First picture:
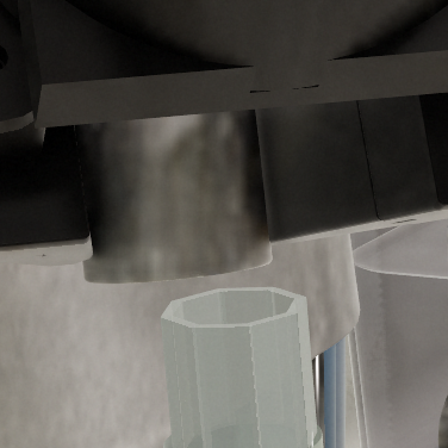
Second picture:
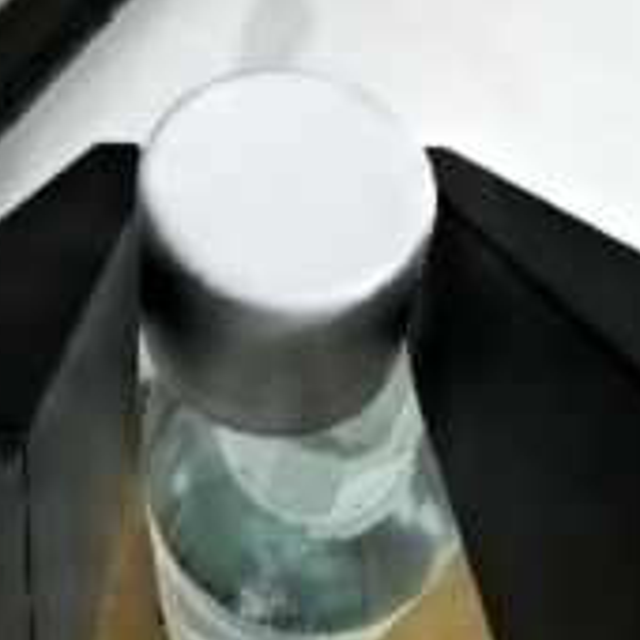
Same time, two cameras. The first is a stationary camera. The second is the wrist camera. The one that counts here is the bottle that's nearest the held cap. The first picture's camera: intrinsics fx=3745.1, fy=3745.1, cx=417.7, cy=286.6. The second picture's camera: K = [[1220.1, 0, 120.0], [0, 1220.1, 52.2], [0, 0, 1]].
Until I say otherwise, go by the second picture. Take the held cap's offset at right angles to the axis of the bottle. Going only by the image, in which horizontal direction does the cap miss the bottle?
Leftward
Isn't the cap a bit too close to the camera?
No
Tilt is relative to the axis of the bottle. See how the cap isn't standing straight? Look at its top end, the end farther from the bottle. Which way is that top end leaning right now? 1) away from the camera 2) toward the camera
1
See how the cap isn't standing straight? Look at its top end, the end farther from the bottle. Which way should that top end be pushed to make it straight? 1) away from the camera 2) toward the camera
2
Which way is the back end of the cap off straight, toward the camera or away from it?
Away from the camera, by 10°.
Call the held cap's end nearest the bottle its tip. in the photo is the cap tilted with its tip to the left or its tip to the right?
right
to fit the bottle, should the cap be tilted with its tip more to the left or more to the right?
left
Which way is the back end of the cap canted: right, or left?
It's canted left.
